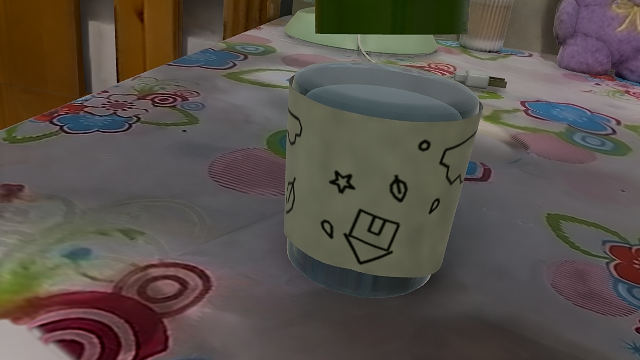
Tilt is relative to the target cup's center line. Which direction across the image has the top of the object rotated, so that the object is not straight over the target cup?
Left
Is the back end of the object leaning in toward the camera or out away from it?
away
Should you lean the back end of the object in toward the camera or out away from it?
toward
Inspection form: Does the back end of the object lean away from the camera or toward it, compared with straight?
The back end leans 8° away from the camera.
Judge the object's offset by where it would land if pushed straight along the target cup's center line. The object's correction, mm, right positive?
1.3 mm
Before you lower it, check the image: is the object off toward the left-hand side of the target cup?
Yes
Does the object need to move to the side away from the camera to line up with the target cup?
No
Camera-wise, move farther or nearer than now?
Nearer
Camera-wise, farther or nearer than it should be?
Farther
